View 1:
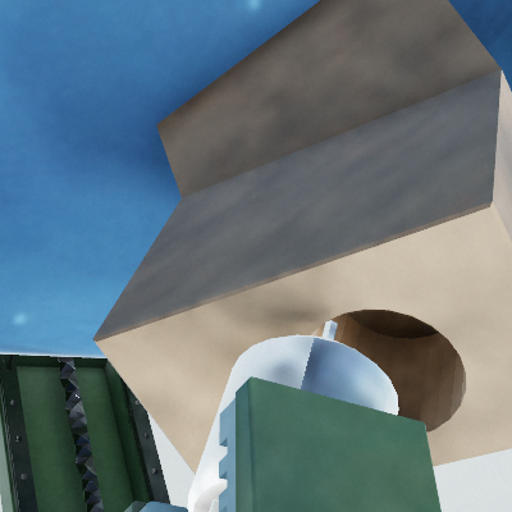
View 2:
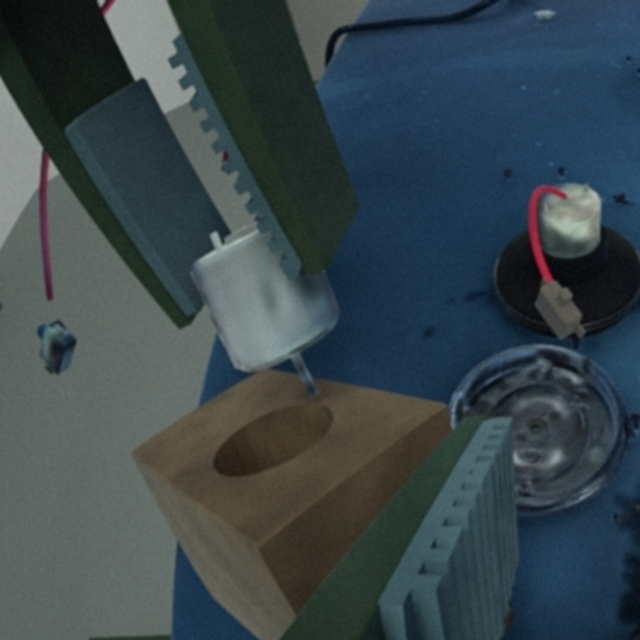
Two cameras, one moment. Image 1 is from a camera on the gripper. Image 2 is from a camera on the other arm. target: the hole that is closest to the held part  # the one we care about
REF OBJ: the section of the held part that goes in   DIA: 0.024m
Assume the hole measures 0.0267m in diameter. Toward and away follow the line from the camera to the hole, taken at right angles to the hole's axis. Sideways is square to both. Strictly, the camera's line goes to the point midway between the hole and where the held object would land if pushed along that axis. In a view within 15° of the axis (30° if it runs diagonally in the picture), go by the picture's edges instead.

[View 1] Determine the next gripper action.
Swing the held part's back end 8° towards the camera, pivoting on its leading end. Move the held part 9.5 mm right and 9.5 mm away from the camera. Then slide it straight in.
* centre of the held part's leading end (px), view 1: (331, 324)
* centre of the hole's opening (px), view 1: (381, 377)
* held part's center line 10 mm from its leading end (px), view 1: (319, 374)
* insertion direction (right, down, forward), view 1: [0.18, -0.55, 0.82]
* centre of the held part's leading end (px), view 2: (314, 394)
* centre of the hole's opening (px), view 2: (272, 437)
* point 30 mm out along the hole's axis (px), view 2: (223, 291)
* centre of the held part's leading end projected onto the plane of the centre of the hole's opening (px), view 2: (317, 403)
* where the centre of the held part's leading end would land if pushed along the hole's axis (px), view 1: (333, 316)
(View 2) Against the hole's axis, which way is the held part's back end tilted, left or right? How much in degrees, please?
8° left
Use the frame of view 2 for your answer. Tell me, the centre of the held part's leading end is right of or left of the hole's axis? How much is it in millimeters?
11.2 mm right
